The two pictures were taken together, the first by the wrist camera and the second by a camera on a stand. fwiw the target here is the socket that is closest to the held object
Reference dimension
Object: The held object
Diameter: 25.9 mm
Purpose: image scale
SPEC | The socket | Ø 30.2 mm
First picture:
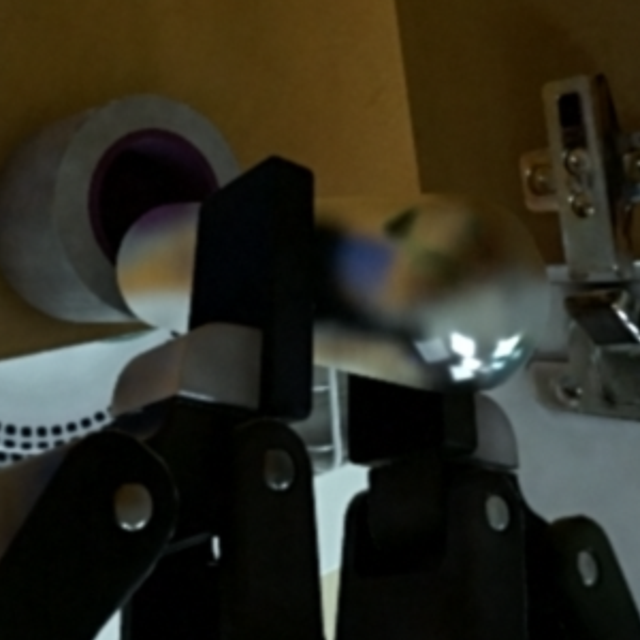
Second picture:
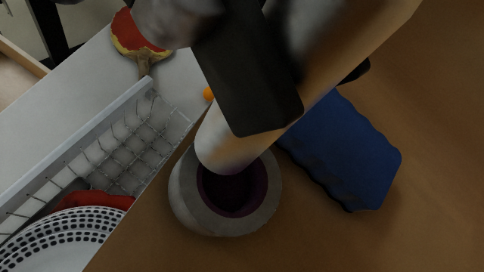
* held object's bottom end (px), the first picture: (172,265)
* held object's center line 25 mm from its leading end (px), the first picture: (231,271)
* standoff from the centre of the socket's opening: 10 mm
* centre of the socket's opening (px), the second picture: (233,178)
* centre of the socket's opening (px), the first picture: (159,205)
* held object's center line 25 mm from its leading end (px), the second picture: (244,120)
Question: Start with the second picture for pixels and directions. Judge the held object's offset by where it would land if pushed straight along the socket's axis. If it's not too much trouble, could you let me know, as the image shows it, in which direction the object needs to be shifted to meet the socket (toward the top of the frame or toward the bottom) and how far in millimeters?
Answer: Toward the bottom of the frame, 11 mm
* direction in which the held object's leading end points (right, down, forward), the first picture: [-0.57, 0.08, 0.82]
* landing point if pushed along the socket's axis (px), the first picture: (146,267)
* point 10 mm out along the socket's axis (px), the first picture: (184,200)
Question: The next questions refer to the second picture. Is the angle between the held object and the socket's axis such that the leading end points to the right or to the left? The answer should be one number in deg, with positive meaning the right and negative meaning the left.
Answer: -0.4
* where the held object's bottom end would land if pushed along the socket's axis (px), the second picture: (216,153)
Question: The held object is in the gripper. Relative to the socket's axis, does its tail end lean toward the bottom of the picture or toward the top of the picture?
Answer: up
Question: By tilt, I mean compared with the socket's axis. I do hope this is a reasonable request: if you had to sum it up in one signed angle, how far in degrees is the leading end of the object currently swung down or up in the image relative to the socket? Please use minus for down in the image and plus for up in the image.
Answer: -8.5°
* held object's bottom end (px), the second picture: (222,148)
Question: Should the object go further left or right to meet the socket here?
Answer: right
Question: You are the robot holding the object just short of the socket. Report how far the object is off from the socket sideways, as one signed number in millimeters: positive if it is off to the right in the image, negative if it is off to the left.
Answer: -9 mm
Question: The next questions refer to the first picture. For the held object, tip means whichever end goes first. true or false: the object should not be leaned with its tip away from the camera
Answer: true
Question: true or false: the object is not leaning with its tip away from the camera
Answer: false
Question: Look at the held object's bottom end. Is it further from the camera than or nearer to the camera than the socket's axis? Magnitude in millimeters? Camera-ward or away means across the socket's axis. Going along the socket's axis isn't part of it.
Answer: nearer, 5 mm
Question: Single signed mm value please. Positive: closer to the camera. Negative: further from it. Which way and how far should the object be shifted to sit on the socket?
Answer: -5
